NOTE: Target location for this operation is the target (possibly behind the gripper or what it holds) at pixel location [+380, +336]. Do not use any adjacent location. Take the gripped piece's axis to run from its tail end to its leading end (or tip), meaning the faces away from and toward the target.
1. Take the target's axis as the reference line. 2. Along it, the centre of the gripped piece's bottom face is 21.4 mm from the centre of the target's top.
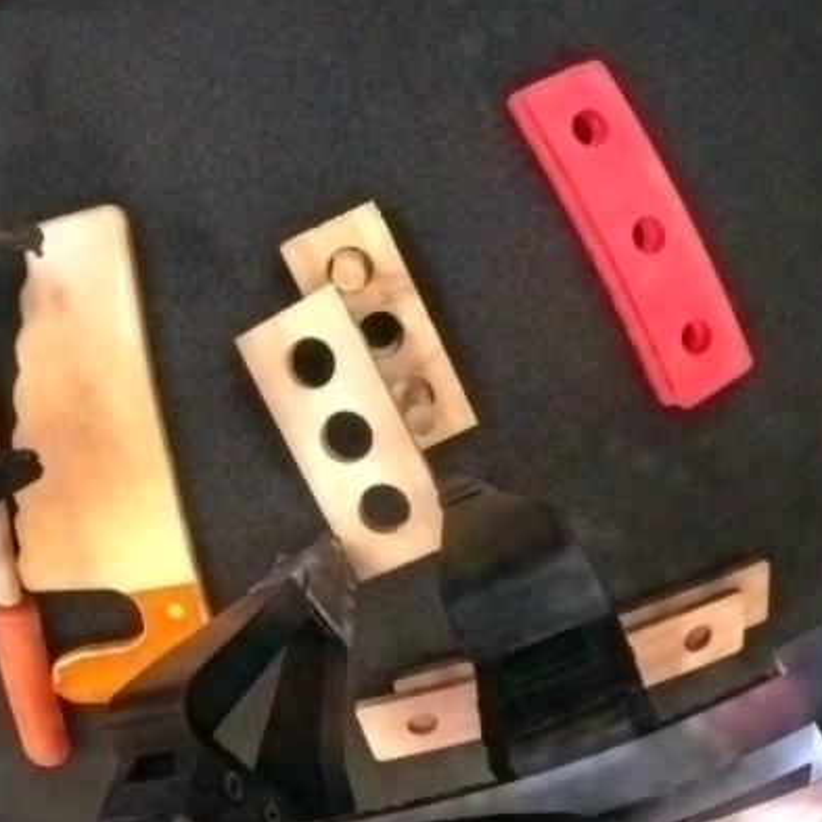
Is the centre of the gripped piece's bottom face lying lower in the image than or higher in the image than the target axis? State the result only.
Lower
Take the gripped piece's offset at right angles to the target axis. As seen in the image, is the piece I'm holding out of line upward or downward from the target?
downward
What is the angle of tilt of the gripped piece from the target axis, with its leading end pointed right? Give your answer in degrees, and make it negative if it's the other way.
12
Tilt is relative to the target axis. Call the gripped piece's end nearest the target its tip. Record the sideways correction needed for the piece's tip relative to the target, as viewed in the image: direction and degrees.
Left, 12°
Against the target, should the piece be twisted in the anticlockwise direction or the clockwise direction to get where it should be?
clockwise
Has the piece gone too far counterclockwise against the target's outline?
Yes
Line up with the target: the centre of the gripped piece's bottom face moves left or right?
Right
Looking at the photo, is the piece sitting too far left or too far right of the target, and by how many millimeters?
Too far left, 8 mm
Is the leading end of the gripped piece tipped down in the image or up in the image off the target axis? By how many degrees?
Down, 3 degrees
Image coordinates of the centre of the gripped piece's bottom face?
(351, 435)
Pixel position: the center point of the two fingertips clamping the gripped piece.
(388, 511)
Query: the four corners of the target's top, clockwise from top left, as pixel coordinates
(277, 246), (373, 199), (479, 423), (387, 466)
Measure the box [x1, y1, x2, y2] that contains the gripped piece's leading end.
[241, 283, 463, 573]
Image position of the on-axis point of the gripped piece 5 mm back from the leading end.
(346, 439)
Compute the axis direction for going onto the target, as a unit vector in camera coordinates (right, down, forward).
[-0.03, -0.24, 0.97]
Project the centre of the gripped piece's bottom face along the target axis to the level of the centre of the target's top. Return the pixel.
(352, 415)
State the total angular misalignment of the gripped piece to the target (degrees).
12 degrees
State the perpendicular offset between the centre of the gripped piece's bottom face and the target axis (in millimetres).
24 mm
